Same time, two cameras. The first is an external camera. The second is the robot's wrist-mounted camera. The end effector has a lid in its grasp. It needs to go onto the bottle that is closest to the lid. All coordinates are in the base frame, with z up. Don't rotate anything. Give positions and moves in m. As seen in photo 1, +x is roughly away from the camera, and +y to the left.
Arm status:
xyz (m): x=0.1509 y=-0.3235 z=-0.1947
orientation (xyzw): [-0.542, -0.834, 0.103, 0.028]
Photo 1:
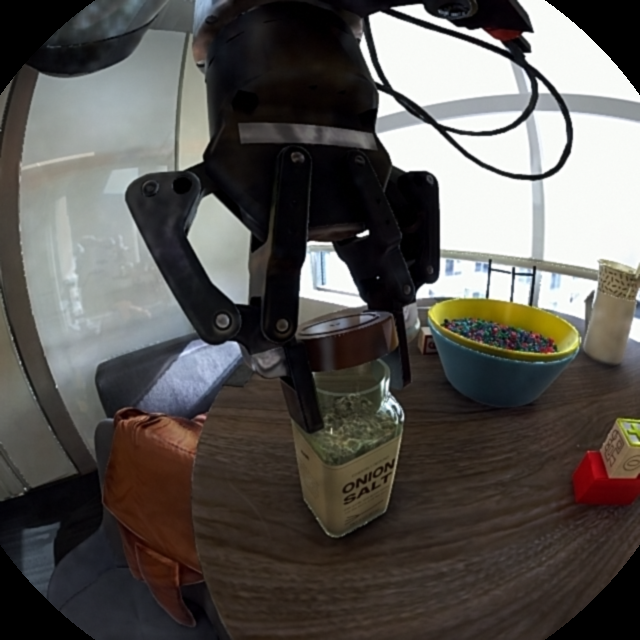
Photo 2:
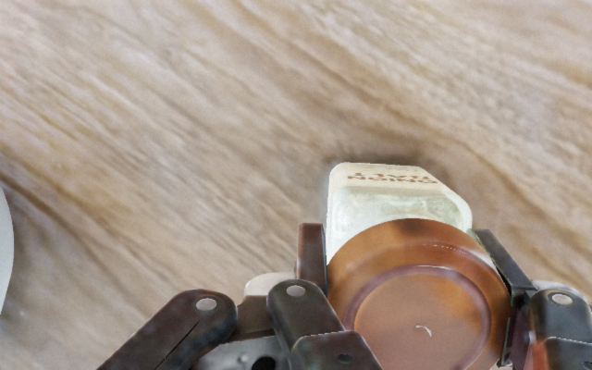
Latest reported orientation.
[-0.542, -0.834, 0.103, 0.028]
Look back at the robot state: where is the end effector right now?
x=0.1509 y=-0.3235 z=-0.1947
